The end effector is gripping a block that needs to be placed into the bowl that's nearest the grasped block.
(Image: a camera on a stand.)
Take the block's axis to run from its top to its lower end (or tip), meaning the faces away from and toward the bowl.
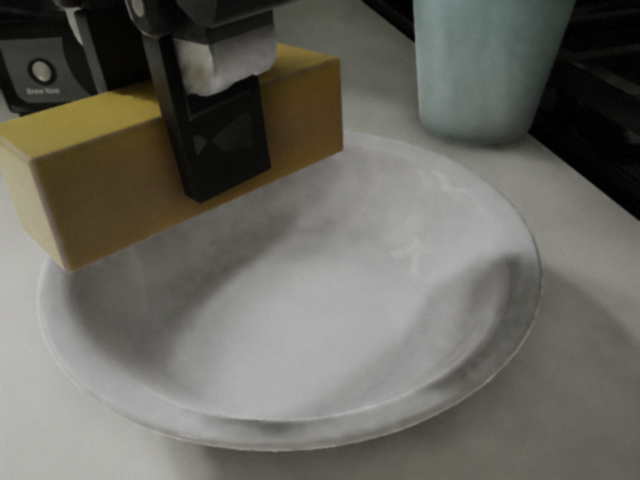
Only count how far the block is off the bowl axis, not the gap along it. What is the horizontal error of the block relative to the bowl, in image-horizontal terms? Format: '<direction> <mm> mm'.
left 23.2 mm

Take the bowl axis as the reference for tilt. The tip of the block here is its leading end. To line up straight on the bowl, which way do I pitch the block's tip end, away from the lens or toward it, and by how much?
Away from the lens, 4°

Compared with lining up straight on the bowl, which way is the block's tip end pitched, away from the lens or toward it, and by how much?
Toward the lens, 4°

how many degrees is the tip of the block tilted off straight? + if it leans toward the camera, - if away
+4°

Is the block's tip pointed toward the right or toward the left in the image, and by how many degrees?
Toward the right, 2°

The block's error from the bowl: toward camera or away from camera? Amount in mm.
Toward camera, 1.3 mm.

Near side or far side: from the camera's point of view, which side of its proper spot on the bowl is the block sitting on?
Near side
